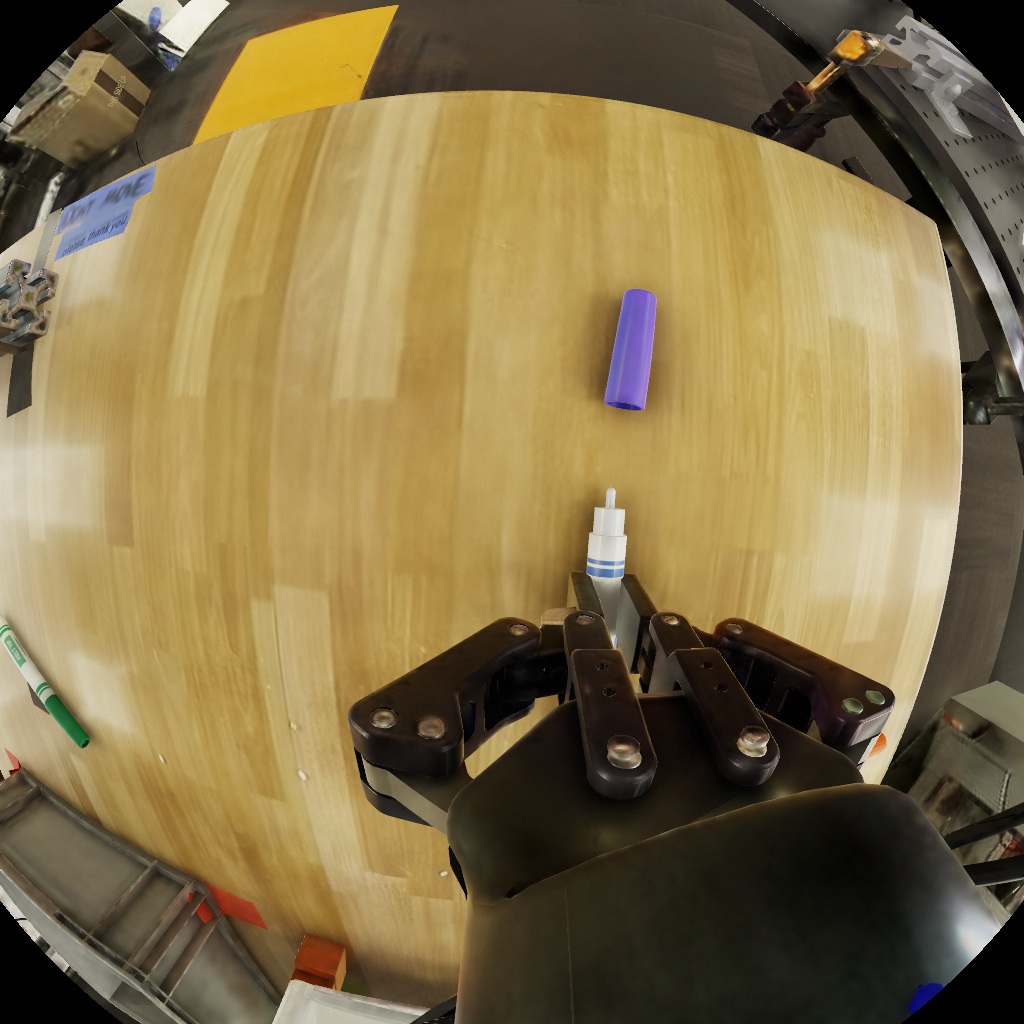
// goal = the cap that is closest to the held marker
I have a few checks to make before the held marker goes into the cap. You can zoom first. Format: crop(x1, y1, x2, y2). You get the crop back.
crop(480, 350, 740, 610)
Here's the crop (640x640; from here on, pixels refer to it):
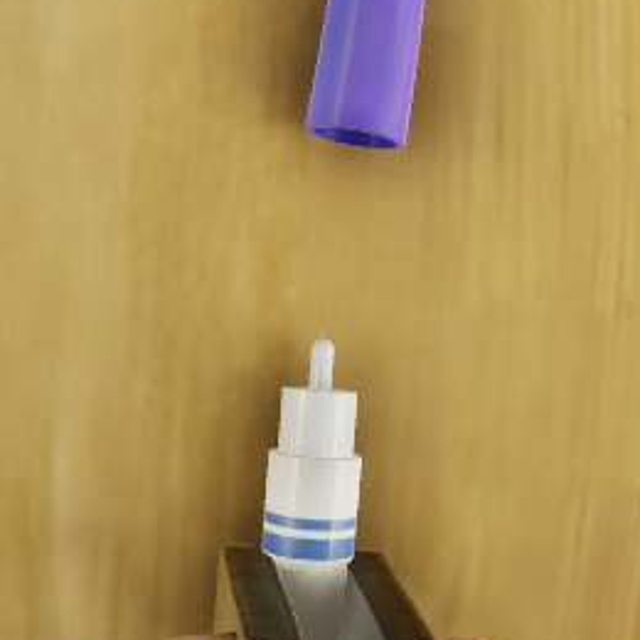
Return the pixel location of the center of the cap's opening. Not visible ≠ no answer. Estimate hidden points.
[354, 138]
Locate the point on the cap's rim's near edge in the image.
[356, 130]
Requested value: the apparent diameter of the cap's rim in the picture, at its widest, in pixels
85
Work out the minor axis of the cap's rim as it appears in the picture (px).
15
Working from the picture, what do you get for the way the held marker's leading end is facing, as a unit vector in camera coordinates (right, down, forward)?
[0.05, -1.00, -0.08]
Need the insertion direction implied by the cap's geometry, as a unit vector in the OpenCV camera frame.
[0.18, -0.98, -0.11]
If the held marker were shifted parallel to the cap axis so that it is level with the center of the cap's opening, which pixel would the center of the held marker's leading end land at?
[358, 142]
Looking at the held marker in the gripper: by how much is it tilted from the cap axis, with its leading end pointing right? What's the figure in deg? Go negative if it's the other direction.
-8
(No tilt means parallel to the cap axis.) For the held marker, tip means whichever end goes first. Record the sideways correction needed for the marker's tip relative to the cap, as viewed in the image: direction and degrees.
Right, 8°
